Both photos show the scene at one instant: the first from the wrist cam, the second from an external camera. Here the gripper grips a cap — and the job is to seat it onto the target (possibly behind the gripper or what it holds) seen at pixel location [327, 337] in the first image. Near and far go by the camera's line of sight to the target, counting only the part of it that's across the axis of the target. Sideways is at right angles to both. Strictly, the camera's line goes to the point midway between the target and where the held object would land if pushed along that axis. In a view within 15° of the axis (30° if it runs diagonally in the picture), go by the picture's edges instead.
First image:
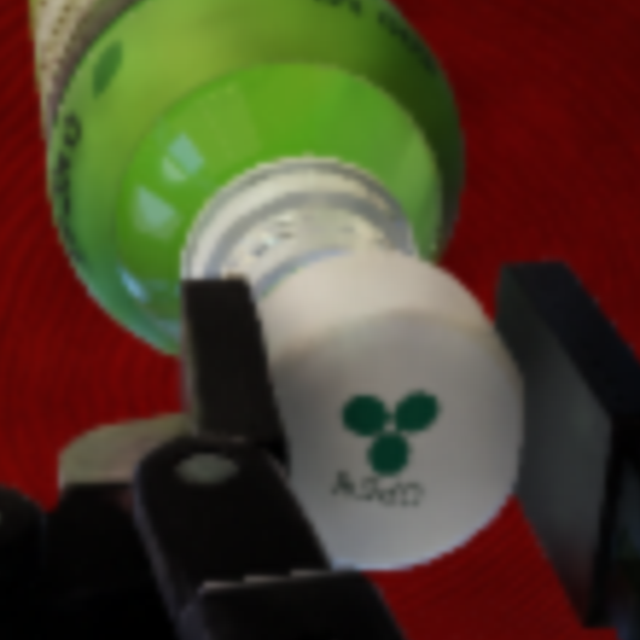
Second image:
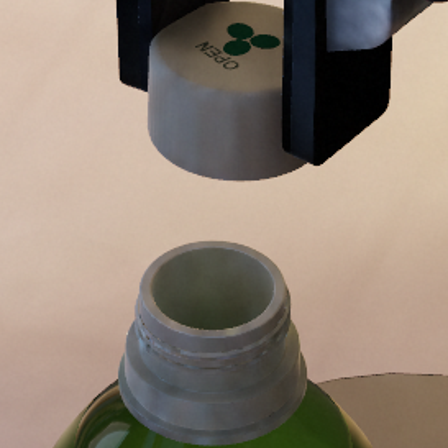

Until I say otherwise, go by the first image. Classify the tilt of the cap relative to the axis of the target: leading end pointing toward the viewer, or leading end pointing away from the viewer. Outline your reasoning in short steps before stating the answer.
Leading end at (361, 377)
10 mm back along its center line: (377, 415)
If it were straight, that would be at (380, 423)
The difference has a component of 7.8 px toward the viewer
At about 8.09 px/mm, that's 7.8 / 8.09 = 1.0 mm
Its tail end leans asin(1.0 / 10) = 6° that way, so its leading end points away from the viewer
Final answer: away

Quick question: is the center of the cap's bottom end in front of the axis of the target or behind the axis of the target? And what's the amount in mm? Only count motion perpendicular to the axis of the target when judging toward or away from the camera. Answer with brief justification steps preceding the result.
The first image: leading end at (361, 377), target at (327, 337)
The second image: leading end at (237, 133), target at (212, 287)
Let g be the gap along the axis, d the offset away from the first image's camera, and s the offset to the right in the first image
s ≈ 1.8 mm
In the first image it looks 5.5 mm out along the axis: 0.49 g + 0.87 d - 0.01 s = 5.5
In the second image it looks 25.7 mm out along the axis: 0.74 g - 0.65 d - 0.17 s = 25.7
Solving: g = 27.2 mm, d = -9.0 mm
Final answer: in front, 9.0 mm

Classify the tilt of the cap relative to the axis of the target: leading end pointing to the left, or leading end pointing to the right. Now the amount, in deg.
0 degrees
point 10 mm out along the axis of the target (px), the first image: (342, 374)
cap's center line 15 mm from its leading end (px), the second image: (240, 57)
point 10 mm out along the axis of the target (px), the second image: (212, 243)
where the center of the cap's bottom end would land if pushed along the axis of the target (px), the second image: (236, 255)
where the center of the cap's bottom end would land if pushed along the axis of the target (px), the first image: (316, 273)

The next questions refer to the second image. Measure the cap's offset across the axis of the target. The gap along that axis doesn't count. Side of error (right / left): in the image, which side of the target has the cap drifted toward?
Right

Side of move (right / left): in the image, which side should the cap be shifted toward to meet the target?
Left
